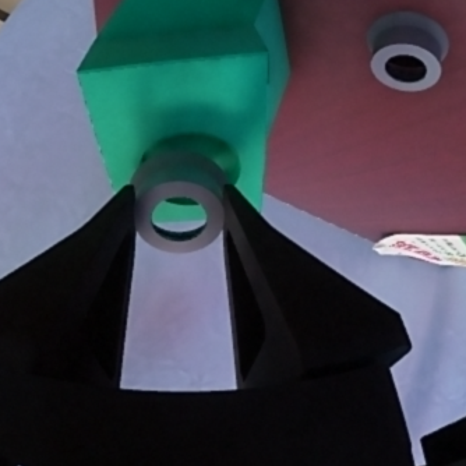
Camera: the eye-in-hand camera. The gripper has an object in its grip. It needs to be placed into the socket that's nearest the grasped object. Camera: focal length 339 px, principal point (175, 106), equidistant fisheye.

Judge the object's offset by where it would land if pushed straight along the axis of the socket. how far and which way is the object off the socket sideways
4.0 mm left
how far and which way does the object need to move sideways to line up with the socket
4.0 mm right
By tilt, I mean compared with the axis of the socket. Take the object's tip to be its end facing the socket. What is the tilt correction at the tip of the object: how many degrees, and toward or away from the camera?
15° toward the camera
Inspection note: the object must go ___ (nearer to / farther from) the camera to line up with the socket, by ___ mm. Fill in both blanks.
Nearer to, 4.6 mm
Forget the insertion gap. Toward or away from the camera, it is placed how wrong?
Too far away from the camera
